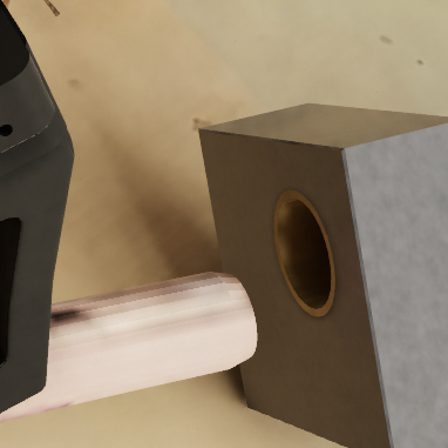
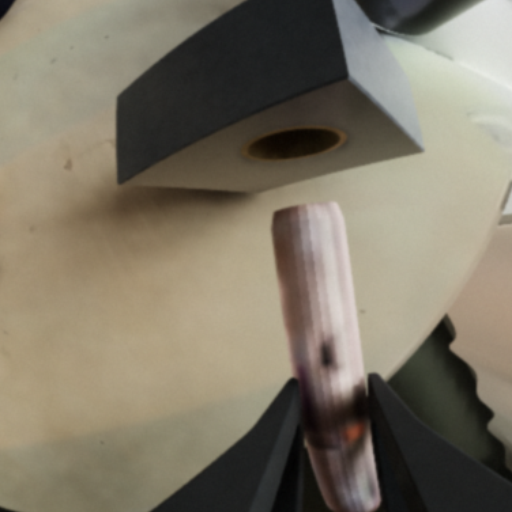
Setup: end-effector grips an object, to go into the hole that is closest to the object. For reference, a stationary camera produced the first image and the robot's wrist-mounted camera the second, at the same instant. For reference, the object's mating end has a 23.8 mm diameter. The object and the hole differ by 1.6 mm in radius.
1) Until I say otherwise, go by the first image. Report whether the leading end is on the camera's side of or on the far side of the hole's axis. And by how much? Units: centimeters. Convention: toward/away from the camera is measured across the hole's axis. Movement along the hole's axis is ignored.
0.9 cm to the far side
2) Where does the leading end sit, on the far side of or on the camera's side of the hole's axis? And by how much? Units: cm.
0.9 cm to the far side
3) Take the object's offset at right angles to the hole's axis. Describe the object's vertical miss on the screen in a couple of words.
Too far down
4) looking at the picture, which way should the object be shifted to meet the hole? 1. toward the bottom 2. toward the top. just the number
2
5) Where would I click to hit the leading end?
(237, 315)
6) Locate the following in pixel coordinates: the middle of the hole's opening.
(303, 253)
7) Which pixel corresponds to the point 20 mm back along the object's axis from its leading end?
(160, 336)
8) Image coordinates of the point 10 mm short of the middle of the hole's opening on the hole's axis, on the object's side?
(266, 263)
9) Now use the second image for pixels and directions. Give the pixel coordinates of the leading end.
(305, 208)
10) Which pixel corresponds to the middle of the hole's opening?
(294, 145)
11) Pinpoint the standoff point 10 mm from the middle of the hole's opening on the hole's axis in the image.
(298, 178)
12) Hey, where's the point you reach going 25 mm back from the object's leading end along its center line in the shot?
(317, 285)
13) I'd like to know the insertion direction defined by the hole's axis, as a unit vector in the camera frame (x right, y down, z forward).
[-0.15, -0.99, -0.05]
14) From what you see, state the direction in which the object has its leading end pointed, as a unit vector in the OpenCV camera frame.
[-0.15, -0.99, -0.03]
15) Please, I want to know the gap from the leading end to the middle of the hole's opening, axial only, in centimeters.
1.7
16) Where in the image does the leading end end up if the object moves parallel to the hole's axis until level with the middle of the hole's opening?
(297, 157)
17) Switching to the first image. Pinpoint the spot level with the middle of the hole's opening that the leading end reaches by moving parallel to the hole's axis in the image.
(300, 298)
